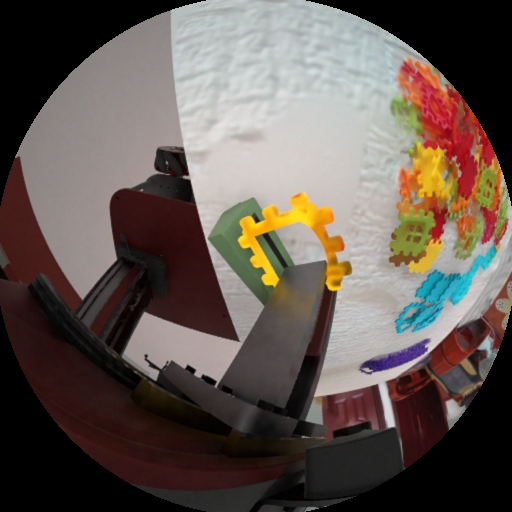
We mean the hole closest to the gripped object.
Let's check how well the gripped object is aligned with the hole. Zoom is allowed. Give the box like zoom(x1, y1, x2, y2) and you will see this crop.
zoom(100, 80, 390, 370)
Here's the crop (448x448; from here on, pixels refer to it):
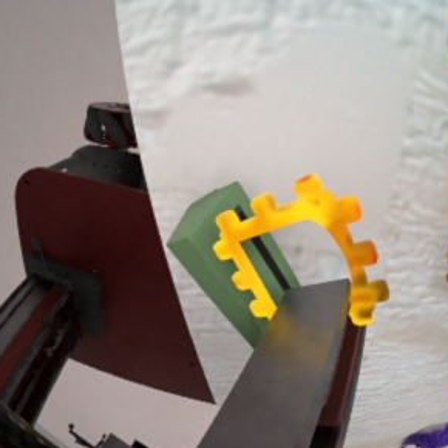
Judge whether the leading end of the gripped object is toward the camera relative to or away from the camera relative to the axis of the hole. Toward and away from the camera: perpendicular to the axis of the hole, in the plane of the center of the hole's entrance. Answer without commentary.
toward
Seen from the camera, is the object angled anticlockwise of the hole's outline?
No
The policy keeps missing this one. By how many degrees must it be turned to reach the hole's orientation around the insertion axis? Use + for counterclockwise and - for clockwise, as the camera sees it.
9°
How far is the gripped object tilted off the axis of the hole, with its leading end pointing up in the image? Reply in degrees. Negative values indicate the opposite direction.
-4
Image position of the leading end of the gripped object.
x=236, y=282
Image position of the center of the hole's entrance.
x=267, y=257
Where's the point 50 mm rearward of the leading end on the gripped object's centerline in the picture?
x=363, y=252
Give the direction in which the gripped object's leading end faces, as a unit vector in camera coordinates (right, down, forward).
[-0.75, 0.19, 0.64]
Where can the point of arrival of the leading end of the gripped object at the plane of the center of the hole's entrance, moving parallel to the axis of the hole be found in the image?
x=220, y=284
